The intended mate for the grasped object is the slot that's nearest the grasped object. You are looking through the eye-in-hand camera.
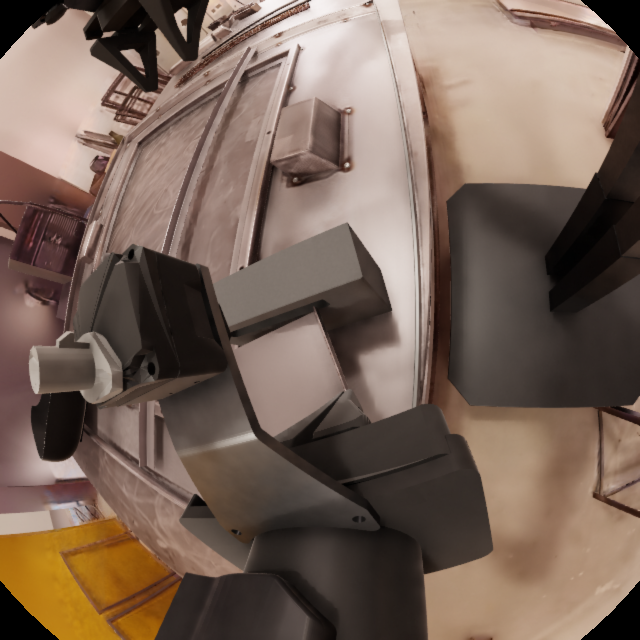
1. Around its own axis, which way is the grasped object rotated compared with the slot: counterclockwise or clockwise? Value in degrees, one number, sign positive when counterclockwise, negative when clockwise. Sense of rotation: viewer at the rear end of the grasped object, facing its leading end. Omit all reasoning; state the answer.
-4

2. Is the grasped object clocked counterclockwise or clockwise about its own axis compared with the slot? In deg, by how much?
Clockwise, 4 degrees

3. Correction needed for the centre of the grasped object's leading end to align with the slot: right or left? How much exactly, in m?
Right, 0.0053 m

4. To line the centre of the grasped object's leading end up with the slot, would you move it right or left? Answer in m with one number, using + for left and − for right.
-0.0053

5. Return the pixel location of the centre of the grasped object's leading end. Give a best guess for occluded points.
[267, 331]

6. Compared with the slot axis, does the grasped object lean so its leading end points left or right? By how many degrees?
Left, 9 degrees

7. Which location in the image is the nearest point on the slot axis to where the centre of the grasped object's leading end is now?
[274, 329]

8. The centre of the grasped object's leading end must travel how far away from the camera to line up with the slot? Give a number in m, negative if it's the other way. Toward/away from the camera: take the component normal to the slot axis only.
-0.0039

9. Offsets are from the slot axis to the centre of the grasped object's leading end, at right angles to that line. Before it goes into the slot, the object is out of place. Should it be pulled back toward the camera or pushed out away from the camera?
Pulled back

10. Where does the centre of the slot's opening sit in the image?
[273, 320]

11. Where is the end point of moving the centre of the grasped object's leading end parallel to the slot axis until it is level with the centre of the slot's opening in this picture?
[265, 323]

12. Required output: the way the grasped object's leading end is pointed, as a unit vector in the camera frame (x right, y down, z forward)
[-0.34, -0.90, 0.26]
